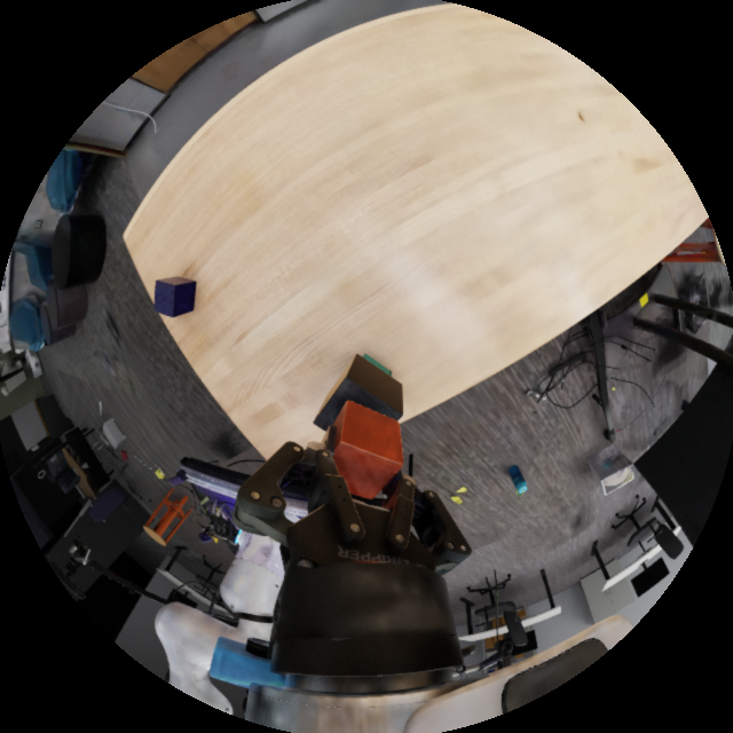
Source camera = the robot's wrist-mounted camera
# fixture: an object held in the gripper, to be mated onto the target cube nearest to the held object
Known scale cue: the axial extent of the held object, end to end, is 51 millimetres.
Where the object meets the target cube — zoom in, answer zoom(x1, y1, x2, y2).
zoom(260, 330, 470, 540)
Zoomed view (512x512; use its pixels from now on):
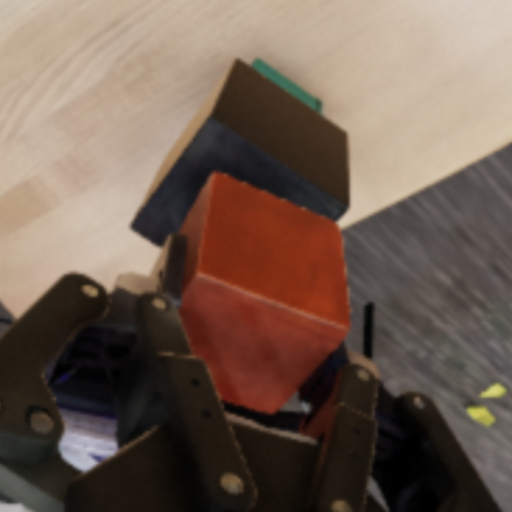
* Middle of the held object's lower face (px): (247, 245)
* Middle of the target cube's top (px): (234, 220)
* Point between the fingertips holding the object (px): (241, 281)
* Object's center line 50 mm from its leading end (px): (240, 350)
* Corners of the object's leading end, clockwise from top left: (213, 168), (342, 222), (276, 310), (159, 265)
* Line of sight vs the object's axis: 40.1°
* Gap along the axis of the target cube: 25.5 mm
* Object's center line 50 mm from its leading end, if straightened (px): (225, 342)

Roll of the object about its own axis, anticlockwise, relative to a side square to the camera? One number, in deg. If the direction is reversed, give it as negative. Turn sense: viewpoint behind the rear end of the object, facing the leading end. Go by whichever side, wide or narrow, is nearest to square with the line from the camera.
-23.1

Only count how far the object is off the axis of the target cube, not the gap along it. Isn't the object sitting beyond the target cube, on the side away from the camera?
No

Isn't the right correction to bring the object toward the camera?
No

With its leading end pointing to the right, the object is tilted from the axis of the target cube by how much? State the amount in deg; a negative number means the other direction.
-5.6

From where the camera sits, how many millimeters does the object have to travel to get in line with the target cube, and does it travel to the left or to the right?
7.1 mm, to the left

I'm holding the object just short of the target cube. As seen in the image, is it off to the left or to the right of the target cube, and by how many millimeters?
To the right, 7.1 mm

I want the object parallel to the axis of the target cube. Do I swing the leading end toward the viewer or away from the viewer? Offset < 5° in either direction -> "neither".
neither

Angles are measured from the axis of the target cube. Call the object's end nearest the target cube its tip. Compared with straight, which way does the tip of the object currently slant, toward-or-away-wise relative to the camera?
Toward the camera

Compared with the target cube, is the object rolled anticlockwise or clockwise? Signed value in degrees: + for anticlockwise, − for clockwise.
7.5
